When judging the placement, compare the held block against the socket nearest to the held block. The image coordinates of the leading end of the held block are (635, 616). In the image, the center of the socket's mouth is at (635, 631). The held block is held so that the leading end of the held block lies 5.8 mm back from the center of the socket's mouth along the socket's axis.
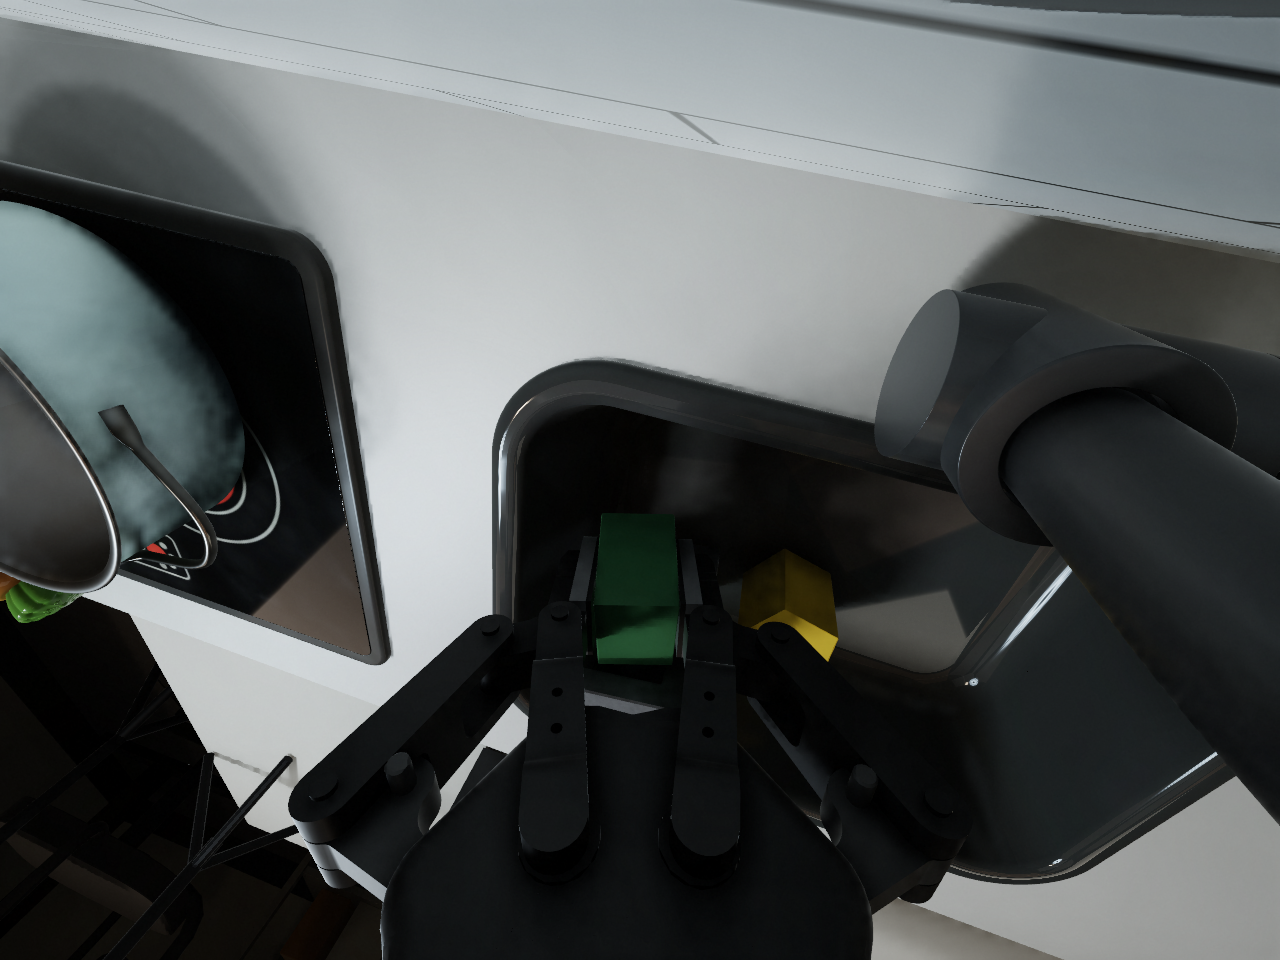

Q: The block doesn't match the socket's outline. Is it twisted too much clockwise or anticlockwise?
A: anticlockwise
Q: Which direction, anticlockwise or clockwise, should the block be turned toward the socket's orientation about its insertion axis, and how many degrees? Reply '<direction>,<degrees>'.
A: clockwise,13
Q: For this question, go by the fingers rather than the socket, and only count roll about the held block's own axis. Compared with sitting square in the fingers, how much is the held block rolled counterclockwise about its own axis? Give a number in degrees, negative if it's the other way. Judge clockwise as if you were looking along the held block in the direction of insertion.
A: 1
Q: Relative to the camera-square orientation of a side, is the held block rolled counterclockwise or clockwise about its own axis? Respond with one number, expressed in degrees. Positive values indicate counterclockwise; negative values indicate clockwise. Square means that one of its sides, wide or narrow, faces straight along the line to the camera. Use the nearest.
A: 0
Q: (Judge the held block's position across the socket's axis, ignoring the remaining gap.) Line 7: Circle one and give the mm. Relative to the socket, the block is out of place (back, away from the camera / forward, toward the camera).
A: Back, away from the camera, 1.9 mm
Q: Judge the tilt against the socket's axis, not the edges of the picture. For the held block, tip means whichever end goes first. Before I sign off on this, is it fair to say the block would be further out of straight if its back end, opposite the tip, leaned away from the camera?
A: No
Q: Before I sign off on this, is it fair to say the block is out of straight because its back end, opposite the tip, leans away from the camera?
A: No
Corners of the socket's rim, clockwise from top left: (613, 588), (680, 600), (661, 684), (581, 667)
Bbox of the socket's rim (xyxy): [581, 588, 680, 684]
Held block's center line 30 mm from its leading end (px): (637, 567)
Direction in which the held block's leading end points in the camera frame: [-0.02, 0.74, 0.67]
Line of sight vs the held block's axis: 32°
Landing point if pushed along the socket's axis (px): (635, 627)
